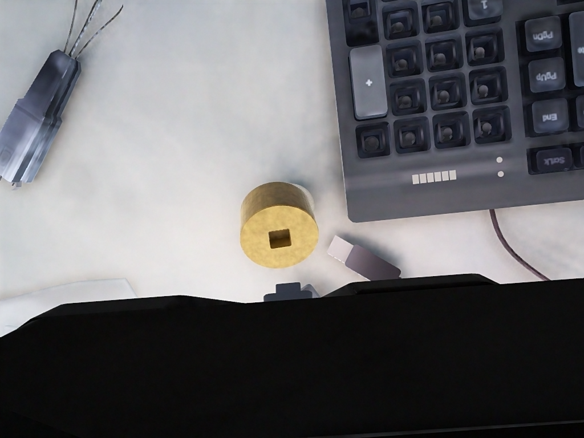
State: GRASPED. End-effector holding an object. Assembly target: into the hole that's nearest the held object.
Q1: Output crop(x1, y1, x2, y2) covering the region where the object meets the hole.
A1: crop(210, 190, 360, 340)
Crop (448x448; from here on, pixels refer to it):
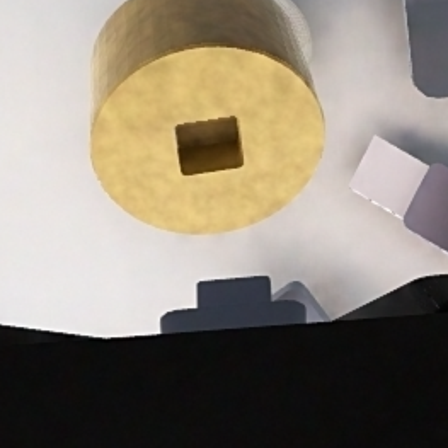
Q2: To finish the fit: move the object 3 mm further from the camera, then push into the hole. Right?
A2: Not yet. Swing the object's rear end 5.2° to the right and 8.7° nearer to the camera, pivoting on its leading end. Then make that move, and slide it straight in.
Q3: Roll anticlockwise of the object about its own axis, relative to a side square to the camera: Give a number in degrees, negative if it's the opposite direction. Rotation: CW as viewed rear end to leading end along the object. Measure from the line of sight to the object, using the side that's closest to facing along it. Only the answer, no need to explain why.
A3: 3.1
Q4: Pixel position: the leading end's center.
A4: (235, 300)
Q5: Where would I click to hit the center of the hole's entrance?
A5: (209, 146)
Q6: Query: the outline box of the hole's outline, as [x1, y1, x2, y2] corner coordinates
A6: [172, 115, 244, 176]
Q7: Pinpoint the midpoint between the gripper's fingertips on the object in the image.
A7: (242, 404)
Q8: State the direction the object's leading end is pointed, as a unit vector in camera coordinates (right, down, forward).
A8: [-0.05, -0.68, 0.73]
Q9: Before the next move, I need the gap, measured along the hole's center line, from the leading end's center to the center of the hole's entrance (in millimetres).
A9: 35 mm
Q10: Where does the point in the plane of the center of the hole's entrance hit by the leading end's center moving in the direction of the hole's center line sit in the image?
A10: (207, 127)
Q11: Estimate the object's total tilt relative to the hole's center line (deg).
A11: 10.1°
